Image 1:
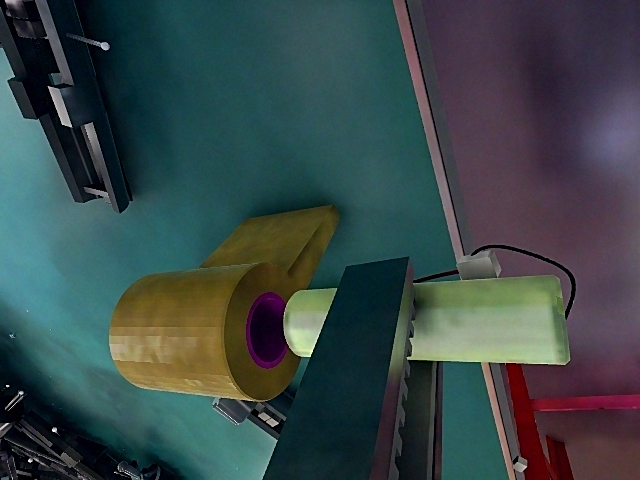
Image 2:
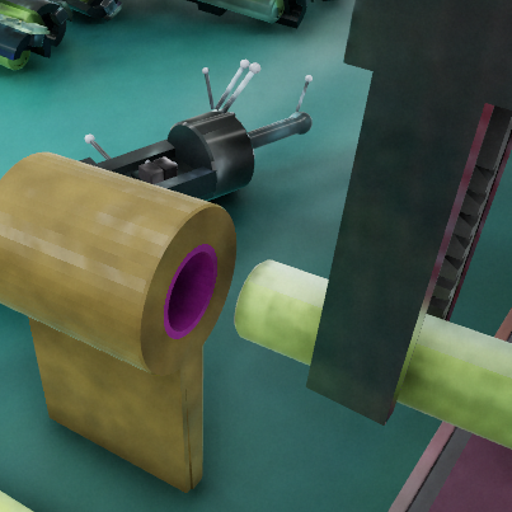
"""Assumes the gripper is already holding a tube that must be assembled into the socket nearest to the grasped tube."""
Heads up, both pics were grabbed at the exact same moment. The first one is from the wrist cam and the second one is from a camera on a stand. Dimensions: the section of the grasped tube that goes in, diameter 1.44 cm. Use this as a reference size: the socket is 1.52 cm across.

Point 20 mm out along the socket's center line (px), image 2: (295, 332)
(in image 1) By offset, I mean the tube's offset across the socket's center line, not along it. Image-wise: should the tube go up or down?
Down
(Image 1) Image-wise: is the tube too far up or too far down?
Too far up
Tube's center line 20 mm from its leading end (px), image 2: (363, 339)
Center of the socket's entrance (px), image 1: (270, 329)
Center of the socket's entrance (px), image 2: (191, 292)
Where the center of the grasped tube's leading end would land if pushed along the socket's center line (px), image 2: (200, 277)
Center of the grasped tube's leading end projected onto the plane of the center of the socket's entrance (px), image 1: (262, 323)
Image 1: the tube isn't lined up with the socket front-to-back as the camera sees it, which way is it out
forward, toward the camera
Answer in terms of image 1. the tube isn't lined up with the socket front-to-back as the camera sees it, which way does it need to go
back, away from the camera
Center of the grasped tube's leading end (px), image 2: (251, 296)
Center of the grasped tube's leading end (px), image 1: (298, 322)
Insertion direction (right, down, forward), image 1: [-0.87, 0.10, 0.49]
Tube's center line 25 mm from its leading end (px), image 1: (406, 321)
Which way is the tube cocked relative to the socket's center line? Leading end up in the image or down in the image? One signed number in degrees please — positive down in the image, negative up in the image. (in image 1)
1
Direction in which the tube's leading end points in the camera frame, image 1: [-0.87, 0.11, 0.48]
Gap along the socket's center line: 0.0101 m
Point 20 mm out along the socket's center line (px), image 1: (344, 329)
